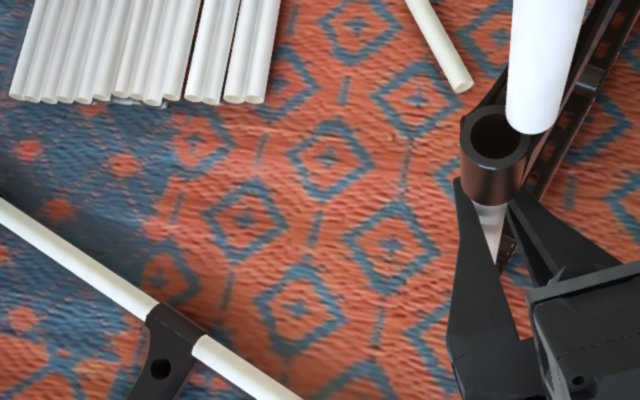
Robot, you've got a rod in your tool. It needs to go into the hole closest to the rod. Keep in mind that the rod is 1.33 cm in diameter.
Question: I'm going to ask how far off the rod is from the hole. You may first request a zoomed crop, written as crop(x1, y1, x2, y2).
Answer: crop(420, 50, 600, 230)
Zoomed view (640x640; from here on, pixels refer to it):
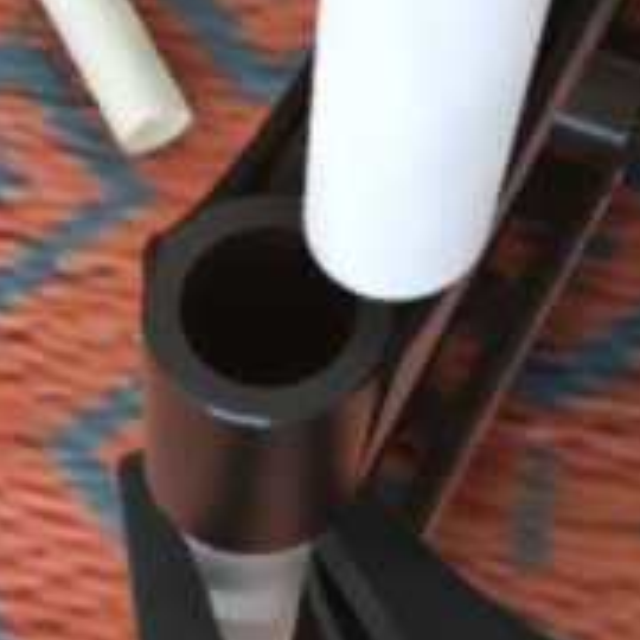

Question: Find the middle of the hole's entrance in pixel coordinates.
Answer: (267, 307)

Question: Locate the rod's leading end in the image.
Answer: (396, 216)

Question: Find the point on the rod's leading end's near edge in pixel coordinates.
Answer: (383, 299)

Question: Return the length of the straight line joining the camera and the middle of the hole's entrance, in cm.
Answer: 19.0 cm

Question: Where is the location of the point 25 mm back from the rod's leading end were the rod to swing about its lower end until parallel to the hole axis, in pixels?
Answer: (430, 58)

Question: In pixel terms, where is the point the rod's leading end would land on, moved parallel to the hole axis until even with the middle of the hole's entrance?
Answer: (389, 250)

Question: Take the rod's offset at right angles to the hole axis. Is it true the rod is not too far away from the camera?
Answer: No

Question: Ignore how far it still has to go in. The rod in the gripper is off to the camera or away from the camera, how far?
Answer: Away from the camera, 5.9 mm.

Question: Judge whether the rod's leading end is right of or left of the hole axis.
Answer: Right

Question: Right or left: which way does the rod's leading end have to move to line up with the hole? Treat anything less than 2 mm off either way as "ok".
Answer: Left
